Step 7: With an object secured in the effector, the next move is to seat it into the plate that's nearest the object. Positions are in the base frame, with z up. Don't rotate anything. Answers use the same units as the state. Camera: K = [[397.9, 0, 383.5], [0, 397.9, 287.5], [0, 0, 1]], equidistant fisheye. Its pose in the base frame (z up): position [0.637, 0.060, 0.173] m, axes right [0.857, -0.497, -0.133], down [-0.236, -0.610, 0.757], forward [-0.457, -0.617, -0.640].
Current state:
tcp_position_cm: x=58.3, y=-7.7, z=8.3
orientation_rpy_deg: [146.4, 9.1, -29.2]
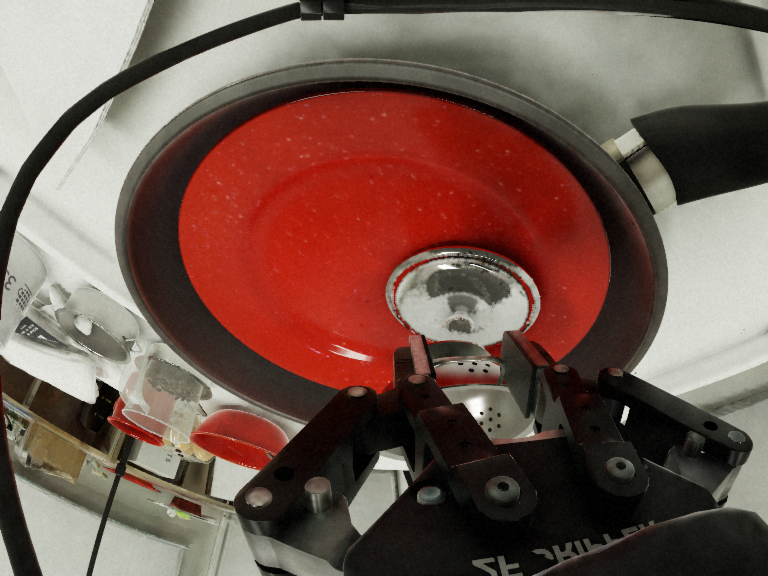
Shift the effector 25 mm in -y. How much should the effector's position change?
x=0.0, y=-2.5, z=0.0
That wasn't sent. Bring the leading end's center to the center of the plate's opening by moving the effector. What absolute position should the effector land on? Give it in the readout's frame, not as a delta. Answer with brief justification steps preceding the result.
Now at x=58.3, y=-7.7, z=8.3
Move by x=-2.4, y=3.6, z=-2.7
x: 58.3 - 2.4 = 55.9
y: -7.7 + 3.6 = -4.1
z: 8.3 - 2.7 = 5.6
Answer: x=55.9, y=-4.1, z=5.6
